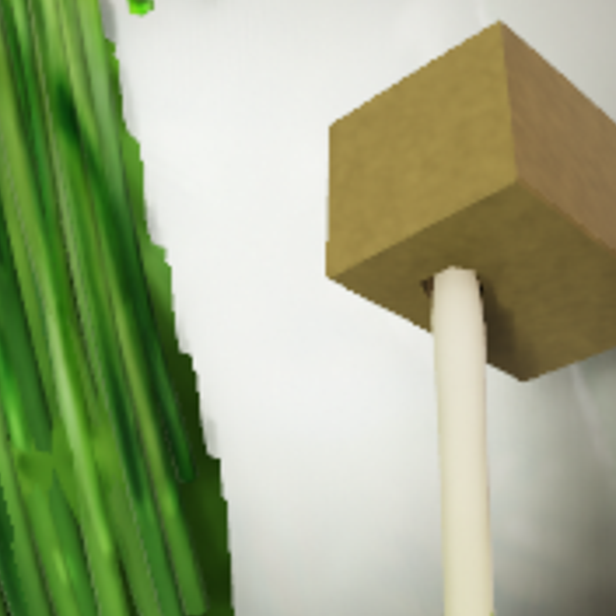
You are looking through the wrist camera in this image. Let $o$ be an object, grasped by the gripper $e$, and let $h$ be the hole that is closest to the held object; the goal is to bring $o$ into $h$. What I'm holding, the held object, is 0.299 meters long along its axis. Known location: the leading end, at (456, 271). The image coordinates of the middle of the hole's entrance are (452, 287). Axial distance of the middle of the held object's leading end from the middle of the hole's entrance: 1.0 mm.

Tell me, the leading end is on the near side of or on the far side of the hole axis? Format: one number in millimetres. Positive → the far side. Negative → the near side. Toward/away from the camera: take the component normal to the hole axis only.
-6
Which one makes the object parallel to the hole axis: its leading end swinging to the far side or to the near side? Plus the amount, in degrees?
0.6 degrees to the near side
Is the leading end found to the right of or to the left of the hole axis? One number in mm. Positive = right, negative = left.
+1
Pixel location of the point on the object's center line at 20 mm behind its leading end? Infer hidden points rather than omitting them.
(461, 407)
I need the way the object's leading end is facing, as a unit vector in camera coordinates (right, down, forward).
[-0.02, -0.93, 0.38]
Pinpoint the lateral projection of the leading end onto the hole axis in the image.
(452, 293)
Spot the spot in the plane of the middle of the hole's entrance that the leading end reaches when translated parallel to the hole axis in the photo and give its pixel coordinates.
(455, 265)
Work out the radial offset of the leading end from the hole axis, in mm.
6
